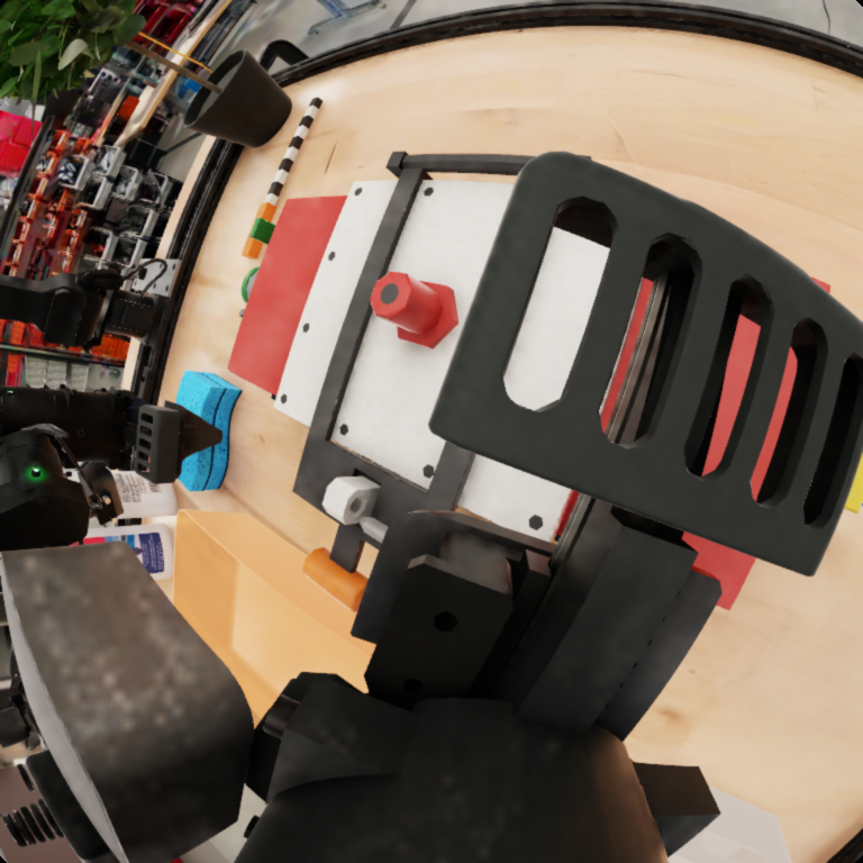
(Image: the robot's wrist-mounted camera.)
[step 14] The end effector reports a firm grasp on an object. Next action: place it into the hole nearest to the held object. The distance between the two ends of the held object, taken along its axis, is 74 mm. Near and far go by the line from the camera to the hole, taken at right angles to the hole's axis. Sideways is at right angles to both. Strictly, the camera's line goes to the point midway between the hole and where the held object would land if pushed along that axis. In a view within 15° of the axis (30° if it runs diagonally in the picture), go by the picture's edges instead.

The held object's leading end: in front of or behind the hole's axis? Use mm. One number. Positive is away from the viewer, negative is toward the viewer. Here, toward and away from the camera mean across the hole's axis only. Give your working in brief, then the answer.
Leading end at (361, 520), hole at (357, 506)
Gap along the axis ≈ 5.7 mm
Pushed straight in, it lands at (350, 513)
Its miss has a component of 2.4 px toward the viewer
Scale that way ≈ 1.35 px/mm
Offset = 2.4 / 1.35 = 1.8 mm
Answer: -1.8
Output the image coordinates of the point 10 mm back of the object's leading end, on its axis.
(379, 531)
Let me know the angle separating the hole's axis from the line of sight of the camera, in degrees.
57
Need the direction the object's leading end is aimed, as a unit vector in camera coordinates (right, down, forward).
[-0.80, -0.34, 0.49]
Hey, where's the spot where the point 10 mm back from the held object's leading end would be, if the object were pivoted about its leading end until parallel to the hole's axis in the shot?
(380, 531)
